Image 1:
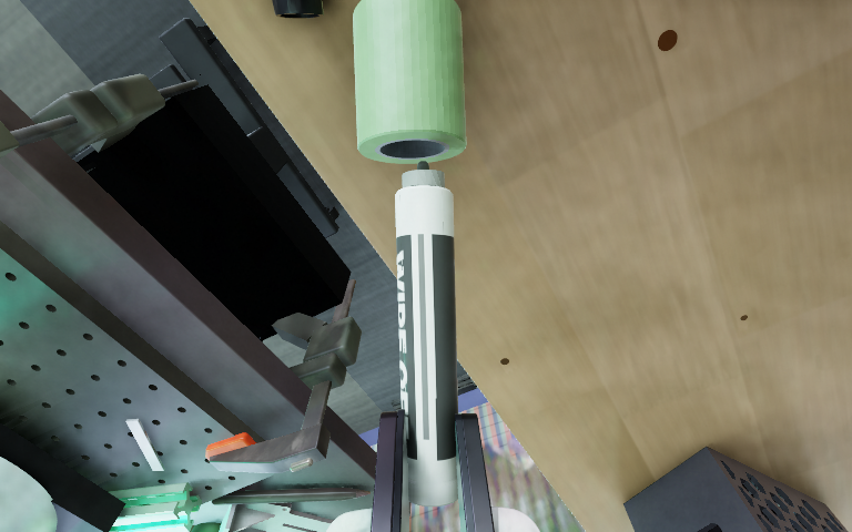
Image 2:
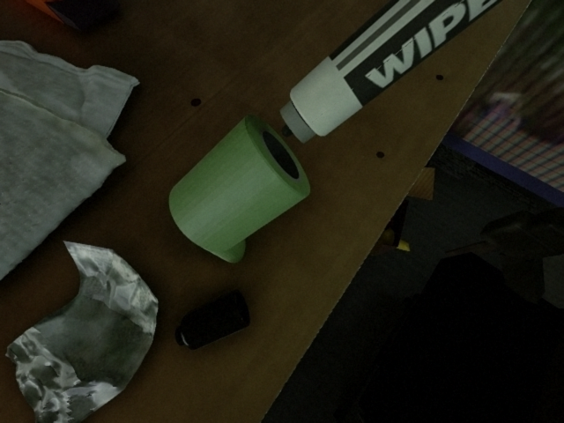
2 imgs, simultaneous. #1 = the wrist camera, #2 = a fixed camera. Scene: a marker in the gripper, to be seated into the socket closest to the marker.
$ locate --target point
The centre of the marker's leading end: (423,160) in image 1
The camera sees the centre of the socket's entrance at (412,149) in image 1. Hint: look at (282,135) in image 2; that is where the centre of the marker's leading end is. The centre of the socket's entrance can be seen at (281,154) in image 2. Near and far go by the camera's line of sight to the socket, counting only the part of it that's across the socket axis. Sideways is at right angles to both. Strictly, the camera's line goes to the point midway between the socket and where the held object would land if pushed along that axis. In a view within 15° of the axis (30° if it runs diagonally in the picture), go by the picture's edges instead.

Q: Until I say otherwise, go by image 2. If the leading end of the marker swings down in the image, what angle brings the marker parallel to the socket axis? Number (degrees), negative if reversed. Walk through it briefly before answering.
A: Leading end at (282,135)
30 mm back along its center line: (364,66)
If it were straight, that would be at (363,65)
The difference has a component of 0.9 px down in the image
At about 3.73 px/mm, that's 0.9 / 3.73 = 0.2 mm
Its back end leans asin(0.2 / 30) = 0° that way
Final answer: 0
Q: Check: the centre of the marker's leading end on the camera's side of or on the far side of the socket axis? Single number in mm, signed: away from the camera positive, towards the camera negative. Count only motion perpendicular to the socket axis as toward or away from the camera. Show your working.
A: Image 2: leading end at (282,135), socket at (281,154)
Image 1: leading end at (423,160), socket at (412,149)
Let g be the gap along the axis, d the offset away from image 2's camera, and s the offset downward in image 2
s ≈ -4.9 mm
In image 2 it looks 4.2 mm out along the axis: 0.97 g + 0.25 d + 0.01 s = 4.2
In image 1 it looks 3.1 mm across the axis (right is positive): 0.61 d - 0.79 s = 3.1
Solving: g = 4.7 mm, d = -1.3 mm
Final answer: -1.3
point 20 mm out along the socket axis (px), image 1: (414,212)
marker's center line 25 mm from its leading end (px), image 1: (425,241)
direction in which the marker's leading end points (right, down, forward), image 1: [-0.02, -1.00, 0.03]
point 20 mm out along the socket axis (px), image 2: (329,116)
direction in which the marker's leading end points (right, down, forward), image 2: [-0.76, 0.50, 0.40]
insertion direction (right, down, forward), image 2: [-0.76, 0.52, 0.39]
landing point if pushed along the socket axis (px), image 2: (272,144)
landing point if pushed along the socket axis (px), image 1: (422,145)
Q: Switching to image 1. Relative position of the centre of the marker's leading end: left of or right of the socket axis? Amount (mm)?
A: 3.2 mm right
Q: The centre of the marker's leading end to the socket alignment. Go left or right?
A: left
